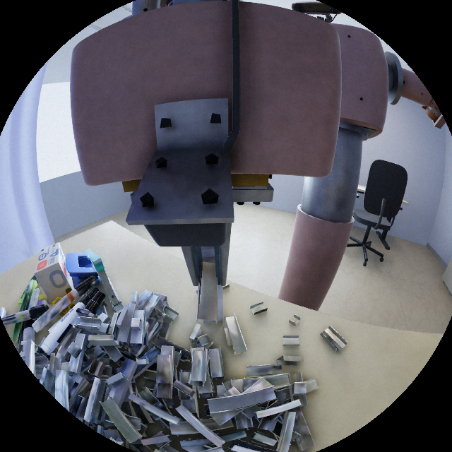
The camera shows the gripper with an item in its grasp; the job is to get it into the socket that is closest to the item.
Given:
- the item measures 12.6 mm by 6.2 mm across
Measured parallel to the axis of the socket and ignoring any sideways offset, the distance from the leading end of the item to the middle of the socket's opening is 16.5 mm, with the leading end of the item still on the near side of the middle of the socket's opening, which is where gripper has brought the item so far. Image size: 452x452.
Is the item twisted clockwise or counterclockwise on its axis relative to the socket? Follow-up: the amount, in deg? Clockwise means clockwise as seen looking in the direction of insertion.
clockwise, 10°

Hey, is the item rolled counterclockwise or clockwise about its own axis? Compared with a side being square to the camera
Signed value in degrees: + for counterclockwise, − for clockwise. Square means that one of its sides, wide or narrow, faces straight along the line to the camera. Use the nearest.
-5

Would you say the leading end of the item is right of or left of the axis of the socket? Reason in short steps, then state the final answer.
Leading end at (209, 265), socket at (209, 253)
Gap along the axis ≈ 16.5 mm
Pushed straight in, it lands at (207, 254)
Its miss has a component of 3.0 px left
Scale that way ≈ 1.13 px/mm
Offset = 3.0 / 1.13 = 2.7 mm
Answer: left

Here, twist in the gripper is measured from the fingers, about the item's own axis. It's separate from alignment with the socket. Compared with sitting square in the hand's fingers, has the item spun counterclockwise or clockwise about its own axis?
clockwise

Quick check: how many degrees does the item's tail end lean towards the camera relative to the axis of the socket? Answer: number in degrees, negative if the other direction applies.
-9

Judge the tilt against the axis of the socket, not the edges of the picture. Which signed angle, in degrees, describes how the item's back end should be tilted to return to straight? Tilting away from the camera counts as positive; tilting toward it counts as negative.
-9°
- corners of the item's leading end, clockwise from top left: (202, 261), (217, 263), (216, 268), (201, 266)
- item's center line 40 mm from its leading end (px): (207, 309)
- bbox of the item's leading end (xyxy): [201, 261, 217, 268]
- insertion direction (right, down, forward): [-0.21, -0.39, 0.90]
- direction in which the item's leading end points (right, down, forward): [-0.03, -0.55, 0.83]
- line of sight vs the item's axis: 47°
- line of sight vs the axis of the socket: 33°
